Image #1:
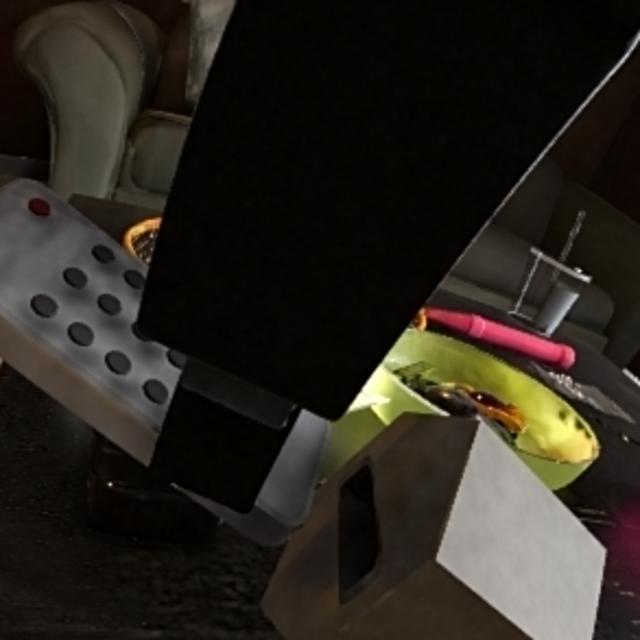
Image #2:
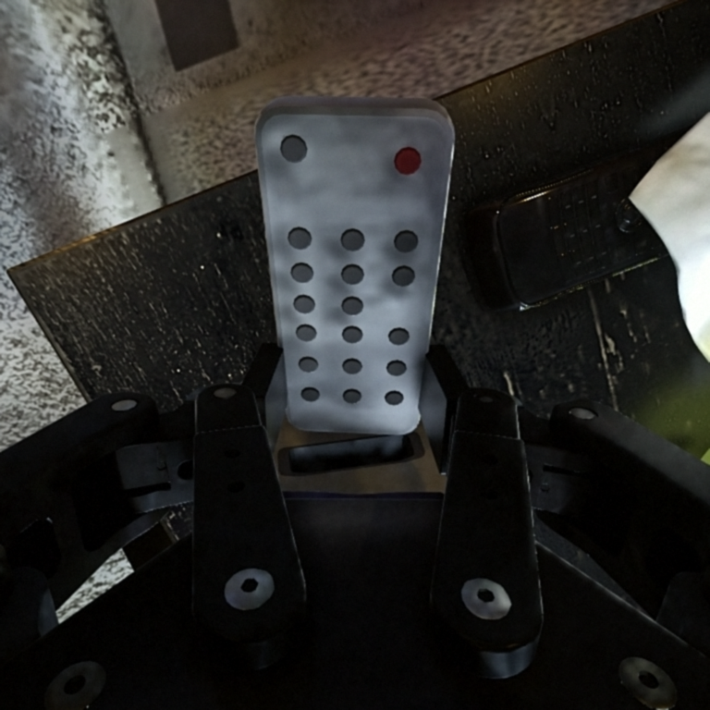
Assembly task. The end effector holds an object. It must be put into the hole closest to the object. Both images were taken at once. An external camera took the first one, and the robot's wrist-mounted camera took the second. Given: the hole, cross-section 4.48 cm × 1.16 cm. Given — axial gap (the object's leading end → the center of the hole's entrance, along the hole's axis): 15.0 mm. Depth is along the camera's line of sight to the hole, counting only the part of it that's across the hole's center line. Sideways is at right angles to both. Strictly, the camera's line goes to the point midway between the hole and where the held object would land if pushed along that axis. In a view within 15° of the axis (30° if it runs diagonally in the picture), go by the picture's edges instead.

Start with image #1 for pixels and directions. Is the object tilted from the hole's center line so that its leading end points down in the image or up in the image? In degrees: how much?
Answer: 1° up
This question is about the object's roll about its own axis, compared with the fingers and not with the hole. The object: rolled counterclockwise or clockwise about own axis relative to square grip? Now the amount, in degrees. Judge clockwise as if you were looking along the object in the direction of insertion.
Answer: 4° clockwise
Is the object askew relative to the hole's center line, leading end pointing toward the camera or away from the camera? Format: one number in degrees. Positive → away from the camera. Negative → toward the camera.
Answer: -1
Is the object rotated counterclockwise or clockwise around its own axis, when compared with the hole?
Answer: clockwise
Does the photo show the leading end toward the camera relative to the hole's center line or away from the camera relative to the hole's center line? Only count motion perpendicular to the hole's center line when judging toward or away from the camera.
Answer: away
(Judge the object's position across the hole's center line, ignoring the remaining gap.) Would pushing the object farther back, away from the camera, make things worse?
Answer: Yes
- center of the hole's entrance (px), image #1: x=357, y=520
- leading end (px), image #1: x=310, y=483
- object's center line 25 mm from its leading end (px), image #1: x=224, y=418
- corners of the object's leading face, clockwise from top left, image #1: x=312, y=445, x=336, y=424, x=307, y=530, x=280, y=551
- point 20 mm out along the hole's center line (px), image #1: x=295, y=470
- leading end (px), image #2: x=352, y=424
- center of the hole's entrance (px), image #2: x=351, y=453
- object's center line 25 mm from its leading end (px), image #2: x=353, y=368
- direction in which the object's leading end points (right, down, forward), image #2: [-0.01, 0.79, 0.62]
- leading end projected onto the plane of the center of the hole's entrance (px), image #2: x=352, y=452
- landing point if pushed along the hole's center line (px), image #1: x=356, y=519
